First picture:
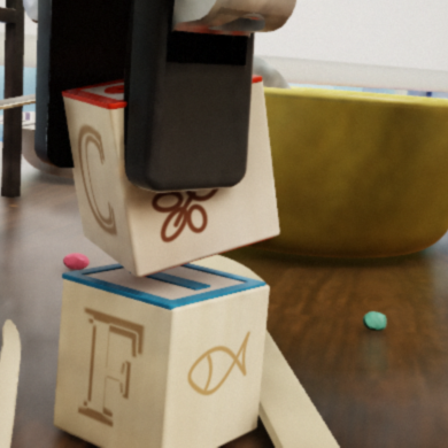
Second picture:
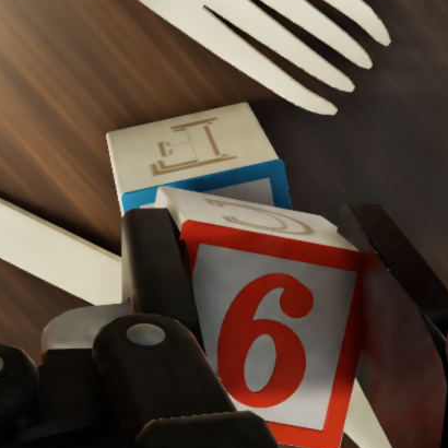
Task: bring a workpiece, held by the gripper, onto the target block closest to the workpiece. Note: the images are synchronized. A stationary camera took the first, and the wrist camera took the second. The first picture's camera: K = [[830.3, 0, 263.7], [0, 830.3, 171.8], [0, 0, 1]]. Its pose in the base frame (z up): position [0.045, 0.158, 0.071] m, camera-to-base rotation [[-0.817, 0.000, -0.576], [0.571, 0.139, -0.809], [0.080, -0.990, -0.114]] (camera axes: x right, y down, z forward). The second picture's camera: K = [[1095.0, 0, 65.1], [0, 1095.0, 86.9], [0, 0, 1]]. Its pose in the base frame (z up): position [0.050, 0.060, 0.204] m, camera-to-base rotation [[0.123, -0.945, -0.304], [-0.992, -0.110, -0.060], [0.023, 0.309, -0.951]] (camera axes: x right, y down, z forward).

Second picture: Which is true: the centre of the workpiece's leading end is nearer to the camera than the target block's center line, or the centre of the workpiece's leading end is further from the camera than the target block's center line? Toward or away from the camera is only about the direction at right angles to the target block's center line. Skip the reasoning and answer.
Further

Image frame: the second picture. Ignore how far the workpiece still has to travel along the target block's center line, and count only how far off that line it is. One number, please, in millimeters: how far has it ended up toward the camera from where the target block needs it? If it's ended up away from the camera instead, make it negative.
-3 mm

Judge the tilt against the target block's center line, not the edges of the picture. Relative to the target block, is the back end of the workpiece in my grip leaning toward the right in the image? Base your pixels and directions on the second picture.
Yes

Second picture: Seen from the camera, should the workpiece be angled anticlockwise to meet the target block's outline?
Yes

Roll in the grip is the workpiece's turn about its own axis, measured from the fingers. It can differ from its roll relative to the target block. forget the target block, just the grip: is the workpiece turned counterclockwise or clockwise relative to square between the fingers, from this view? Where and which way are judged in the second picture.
clockwise

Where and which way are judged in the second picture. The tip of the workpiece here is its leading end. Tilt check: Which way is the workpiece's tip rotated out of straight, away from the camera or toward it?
The tip is rotated 13° away from the camera.

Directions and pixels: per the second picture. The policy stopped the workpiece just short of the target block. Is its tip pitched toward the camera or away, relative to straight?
Its tip is pitched away from the camera.
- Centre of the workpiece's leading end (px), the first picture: [179, 237]
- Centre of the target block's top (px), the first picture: [167, 277]
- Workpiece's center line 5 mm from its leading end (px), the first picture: [176, 212]
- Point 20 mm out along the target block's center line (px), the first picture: [174, 174]
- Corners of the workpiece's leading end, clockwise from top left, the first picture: [83, 237], [212, 202], [281, 235], [137, 280]
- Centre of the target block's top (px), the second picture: [214, 250]
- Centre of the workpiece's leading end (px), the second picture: [223, 284]
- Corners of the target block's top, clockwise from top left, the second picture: [115, 195], [283, 159], [309, 302], [148, 336]
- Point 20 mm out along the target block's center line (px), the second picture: [233, 307]
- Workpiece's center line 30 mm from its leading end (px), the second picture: [258, 337]
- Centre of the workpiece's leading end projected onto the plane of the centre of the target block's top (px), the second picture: [216, 263]
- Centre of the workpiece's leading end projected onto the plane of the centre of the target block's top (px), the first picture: [176, 275]

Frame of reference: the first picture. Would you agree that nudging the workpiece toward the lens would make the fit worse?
No
